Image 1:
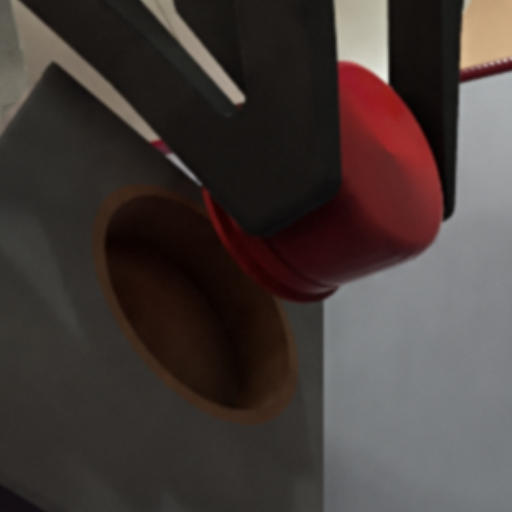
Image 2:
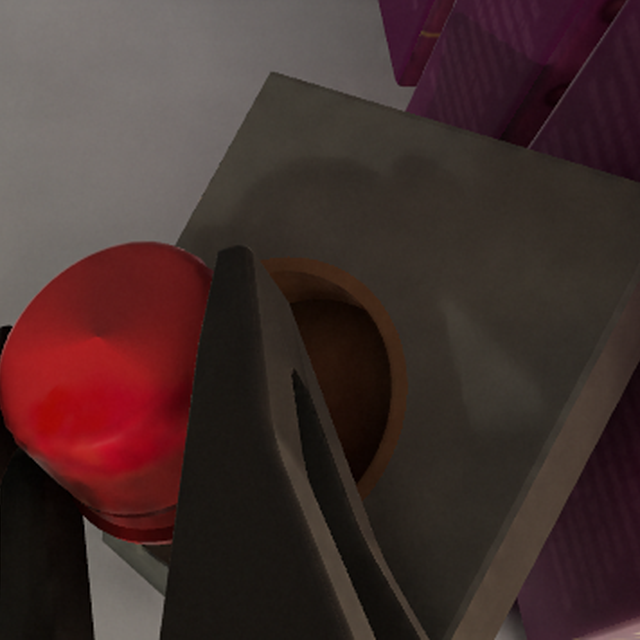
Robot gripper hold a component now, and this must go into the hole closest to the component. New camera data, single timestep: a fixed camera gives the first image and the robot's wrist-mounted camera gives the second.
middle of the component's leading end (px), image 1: (275, 203)
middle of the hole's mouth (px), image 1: (203, 296)
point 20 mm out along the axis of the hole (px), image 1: (296, 225)
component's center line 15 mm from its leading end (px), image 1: (353, 164)
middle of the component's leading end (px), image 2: (180, 426)
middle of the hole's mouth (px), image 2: (262, 399)
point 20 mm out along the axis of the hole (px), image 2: (189, 358)
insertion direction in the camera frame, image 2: [0.49, 0.32, 0.81]
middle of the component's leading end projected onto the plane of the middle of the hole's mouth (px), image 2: (241, 453)
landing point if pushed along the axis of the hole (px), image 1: (204, 259)
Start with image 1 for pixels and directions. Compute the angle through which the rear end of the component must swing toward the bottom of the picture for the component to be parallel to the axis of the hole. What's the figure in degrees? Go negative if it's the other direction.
-10
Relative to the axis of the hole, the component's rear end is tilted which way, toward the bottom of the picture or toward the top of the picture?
down
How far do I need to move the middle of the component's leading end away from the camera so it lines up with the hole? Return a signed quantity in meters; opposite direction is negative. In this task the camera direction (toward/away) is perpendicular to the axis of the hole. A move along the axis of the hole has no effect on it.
-0.0069
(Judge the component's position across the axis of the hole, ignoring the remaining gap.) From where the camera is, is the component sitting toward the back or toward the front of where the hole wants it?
back
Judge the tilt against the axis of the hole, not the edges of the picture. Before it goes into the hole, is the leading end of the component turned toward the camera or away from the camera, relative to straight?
away
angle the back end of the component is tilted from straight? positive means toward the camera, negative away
+11°
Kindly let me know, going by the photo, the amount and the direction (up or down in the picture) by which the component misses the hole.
Up, 4.6 mm
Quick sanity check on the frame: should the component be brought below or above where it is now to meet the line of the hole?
Below
